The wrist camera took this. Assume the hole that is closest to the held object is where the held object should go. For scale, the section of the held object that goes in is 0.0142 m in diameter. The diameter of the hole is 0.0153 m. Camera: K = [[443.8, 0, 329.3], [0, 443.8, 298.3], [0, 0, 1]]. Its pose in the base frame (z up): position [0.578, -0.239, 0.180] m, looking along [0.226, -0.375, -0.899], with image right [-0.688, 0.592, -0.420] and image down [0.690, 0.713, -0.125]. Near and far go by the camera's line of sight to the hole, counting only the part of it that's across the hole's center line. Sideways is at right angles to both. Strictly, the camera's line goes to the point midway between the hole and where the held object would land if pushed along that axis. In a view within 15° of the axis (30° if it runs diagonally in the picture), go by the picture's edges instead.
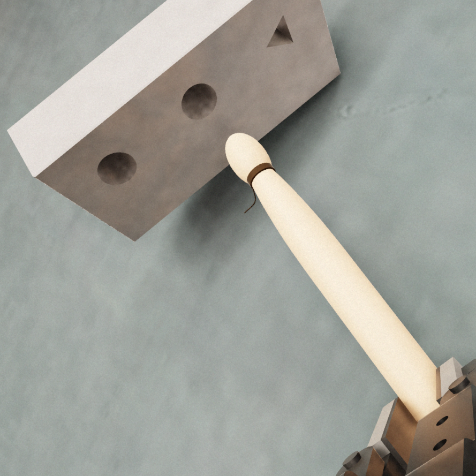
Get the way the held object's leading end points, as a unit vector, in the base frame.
[-0.09, -0.99, 0.14]

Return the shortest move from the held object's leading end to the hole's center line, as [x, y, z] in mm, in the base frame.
[0.0, 0.0, 2.0]

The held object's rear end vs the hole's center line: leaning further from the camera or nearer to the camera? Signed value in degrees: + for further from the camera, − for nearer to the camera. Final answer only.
9

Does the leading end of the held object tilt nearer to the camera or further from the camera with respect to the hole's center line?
nearer

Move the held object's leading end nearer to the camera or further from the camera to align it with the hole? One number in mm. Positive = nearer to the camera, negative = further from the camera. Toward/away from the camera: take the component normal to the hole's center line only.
2

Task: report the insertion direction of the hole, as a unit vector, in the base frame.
[0.00, -1.00, 0.00]
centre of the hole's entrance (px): (199, 102)
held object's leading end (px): (232, 137)
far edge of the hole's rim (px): (210, 114)
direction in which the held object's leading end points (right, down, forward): [-0.58, -0.78, 0.22]
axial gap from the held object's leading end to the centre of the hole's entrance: 23 mm
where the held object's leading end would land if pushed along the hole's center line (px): (203, 104)
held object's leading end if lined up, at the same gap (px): (228, 135)
